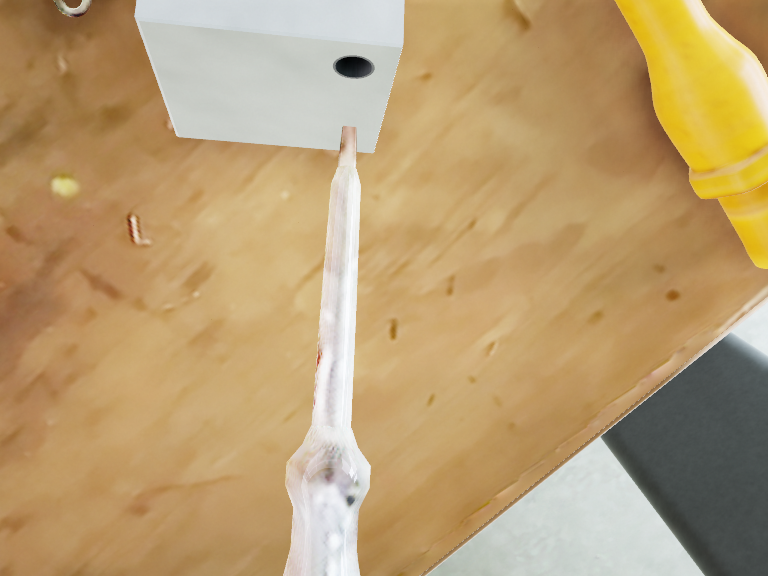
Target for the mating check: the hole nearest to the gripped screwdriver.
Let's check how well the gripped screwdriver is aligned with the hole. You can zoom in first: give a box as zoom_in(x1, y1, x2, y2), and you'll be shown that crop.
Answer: zoom_in(170, 0, 460, 290)
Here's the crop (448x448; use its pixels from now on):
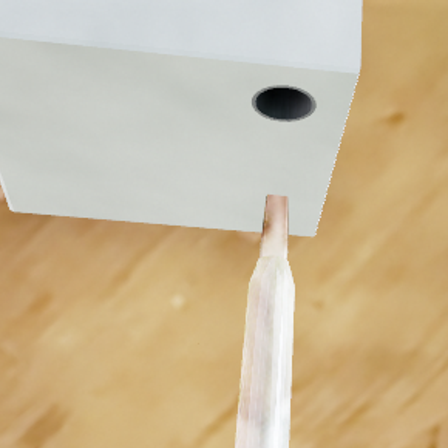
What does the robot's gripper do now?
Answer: Move the gripped screwdriver 6 mm towards the camera. Then push it straight in.
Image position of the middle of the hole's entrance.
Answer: (283, 104)
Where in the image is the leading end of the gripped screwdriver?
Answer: (277, 196)
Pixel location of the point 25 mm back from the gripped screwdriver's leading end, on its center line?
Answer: (265, 396)
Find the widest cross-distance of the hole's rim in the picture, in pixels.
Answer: 57 px
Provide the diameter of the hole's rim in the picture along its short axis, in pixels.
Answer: 32 px
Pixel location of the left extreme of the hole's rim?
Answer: (254, 102)
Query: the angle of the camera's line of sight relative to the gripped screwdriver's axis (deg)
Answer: 63.0 degrees
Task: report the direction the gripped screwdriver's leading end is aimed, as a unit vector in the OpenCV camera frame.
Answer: [0.04, -0.97, 0.24]
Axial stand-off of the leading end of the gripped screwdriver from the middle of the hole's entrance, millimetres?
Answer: 9 mm
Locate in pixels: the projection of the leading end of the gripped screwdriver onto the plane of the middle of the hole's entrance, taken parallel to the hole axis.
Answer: (280, 128)
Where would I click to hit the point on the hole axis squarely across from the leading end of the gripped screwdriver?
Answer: (280, 173)
